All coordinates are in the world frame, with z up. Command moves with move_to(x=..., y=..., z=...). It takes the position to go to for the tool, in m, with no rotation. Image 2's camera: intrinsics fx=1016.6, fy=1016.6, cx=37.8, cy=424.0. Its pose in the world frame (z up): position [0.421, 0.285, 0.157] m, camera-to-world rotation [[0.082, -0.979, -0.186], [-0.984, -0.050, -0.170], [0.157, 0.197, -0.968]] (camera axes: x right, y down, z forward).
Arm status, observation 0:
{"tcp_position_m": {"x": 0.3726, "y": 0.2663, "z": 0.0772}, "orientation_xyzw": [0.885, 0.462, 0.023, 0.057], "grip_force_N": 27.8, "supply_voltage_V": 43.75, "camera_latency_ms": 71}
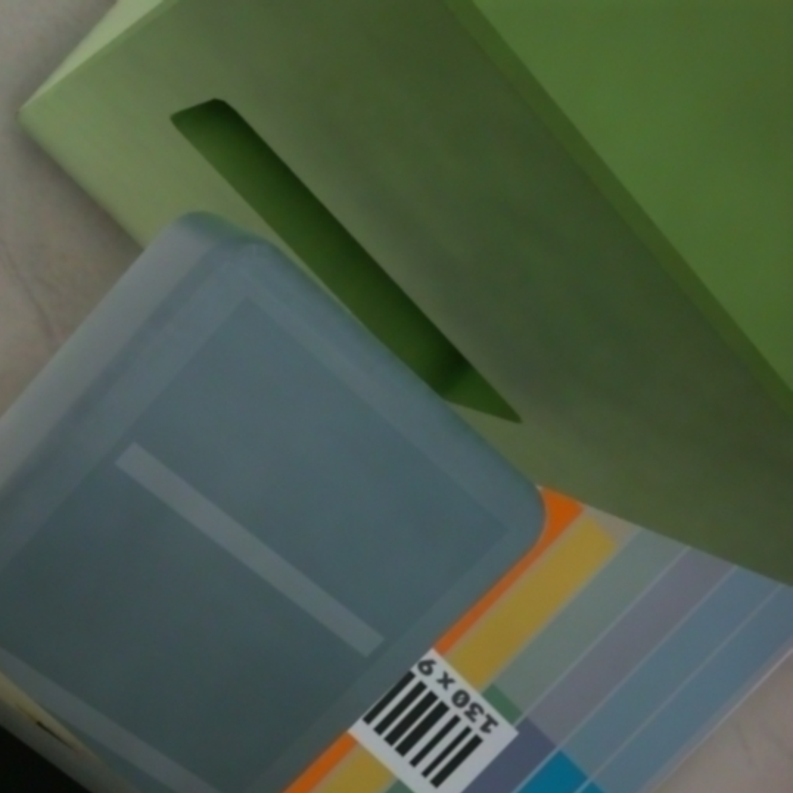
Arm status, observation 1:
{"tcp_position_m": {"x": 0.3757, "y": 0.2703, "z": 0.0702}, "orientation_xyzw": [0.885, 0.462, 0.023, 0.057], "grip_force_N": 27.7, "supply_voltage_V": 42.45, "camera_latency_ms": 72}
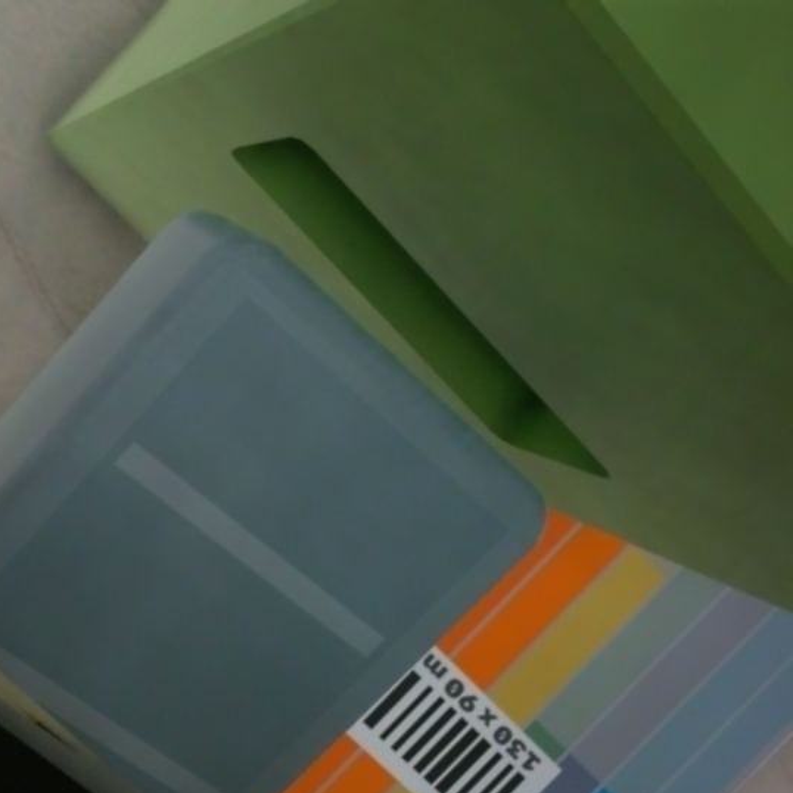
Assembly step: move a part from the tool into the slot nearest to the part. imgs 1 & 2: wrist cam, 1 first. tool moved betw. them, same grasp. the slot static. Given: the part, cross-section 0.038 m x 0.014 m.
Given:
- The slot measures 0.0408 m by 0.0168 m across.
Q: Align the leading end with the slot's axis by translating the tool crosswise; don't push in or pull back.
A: move_to(x=0.3739, y=0.2681, z=0.0634)
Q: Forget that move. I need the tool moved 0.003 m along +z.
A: move_to(x=0.3757, y=0.2703, z=0.0732)
